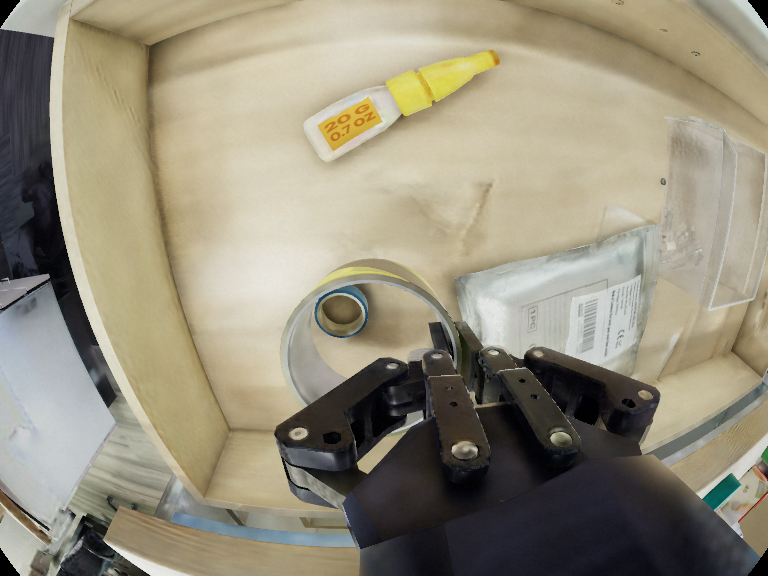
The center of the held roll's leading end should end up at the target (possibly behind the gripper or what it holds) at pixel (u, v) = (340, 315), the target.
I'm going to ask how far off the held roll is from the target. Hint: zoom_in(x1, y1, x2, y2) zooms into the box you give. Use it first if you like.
zoom_in(280, 220, 500, 440)
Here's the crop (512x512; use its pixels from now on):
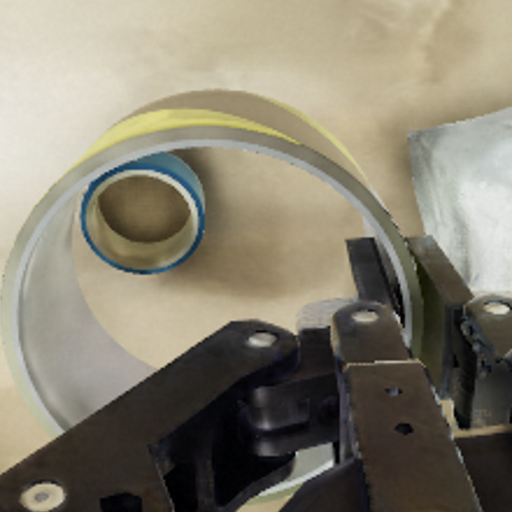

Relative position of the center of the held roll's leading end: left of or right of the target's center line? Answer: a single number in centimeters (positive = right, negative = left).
2.09

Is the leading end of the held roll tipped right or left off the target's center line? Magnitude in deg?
right, 4°

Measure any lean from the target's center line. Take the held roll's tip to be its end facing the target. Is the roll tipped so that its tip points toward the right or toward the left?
Its tip points toward the right.

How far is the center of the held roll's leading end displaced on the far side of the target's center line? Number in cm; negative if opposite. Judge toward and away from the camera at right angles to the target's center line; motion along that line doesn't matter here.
0.24

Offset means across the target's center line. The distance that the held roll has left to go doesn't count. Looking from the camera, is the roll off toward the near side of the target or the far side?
Far side

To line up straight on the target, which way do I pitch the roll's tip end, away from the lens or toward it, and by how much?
Toward the lens, 11°

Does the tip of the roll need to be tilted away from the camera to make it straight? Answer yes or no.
no

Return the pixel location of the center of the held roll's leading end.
(217, 252)

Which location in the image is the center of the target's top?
(141, 221)

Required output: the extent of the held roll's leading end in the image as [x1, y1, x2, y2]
[57, 89, 379, 394]

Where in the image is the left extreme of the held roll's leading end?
(57, 237)

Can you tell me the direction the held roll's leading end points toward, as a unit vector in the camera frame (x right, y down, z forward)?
[0.00, -0.21, 0.98]

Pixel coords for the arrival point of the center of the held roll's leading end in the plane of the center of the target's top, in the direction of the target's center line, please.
(217, 234)

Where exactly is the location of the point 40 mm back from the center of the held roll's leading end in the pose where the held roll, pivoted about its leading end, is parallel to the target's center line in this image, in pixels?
(220, 344)
